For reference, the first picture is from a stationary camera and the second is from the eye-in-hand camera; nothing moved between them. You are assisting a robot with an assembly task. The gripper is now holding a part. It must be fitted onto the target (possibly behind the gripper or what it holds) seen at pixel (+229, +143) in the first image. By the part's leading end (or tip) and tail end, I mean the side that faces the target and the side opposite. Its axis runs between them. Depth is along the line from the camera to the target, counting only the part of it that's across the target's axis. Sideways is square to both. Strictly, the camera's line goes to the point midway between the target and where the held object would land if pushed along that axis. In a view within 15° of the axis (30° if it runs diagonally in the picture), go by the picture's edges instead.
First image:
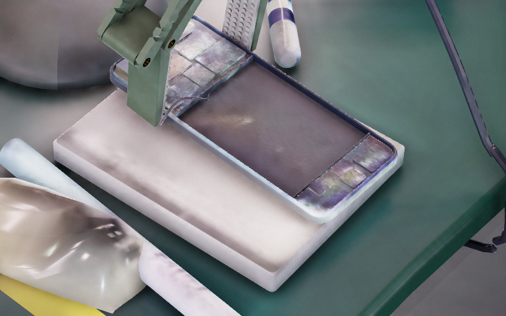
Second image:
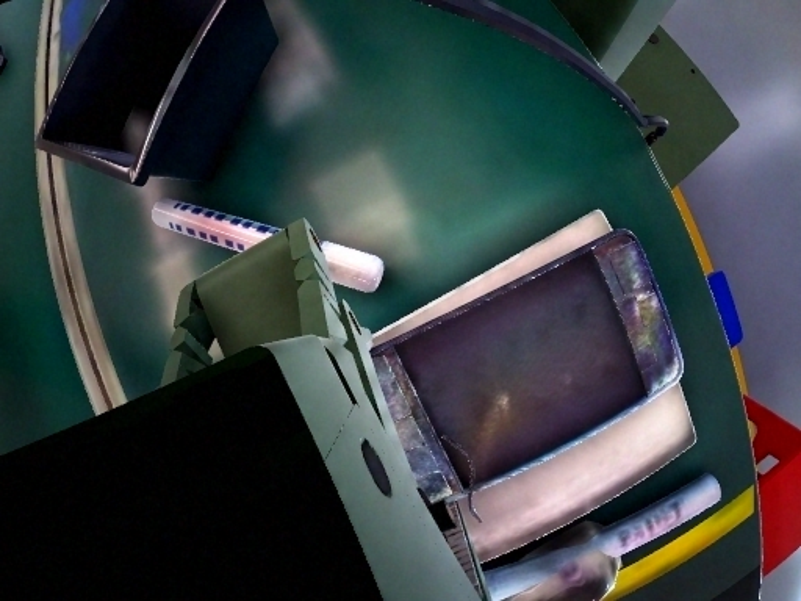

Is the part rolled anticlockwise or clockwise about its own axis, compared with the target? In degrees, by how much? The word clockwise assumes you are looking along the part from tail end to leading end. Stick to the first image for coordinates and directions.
3 degrees clockwise
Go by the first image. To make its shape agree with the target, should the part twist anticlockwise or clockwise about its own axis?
Anticlockwise
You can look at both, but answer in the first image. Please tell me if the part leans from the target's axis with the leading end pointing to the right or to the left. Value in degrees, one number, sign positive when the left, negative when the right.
2
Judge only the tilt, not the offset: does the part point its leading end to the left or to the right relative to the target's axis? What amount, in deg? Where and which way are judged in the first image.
2 degrees left
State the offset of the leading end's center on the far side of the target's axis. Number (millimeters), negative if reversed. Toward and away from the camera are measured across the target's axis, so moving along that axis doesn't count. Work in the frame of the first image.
16.1
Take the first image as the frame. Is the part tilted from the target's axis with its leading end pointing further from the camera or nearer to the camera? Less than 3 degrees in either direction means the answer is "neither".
neither
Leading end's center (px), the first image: (251, 118)
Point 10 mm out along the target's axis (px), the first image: (229, 131)
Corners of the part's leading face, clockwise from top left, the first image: (103, 78), (188, 17), (403, 158), (320, 230)
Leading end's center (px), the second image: (494, 389)
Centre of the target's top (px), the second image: (512, 425)
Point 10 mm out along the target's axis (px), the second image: (515, 433)
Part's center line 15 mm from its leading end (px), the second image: (500, 398)
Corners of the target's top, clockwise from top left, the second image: (285, 382), (601, 206), (698, 442), (418, 587)
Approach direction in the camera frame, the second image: [0.12, -0.02, 0.99]
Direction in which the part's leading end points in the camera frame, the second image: [0.08, 0.00, 1.00]
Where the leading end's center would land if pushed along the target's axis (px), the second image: (492, 386)
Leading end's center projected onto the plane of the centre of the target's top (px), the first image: (250, 124)
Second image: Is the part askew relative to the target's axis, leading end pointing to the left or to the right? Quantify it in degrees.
3 degrees left
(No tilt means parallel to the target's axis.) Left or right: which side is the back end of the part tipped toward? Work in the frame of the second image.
Right
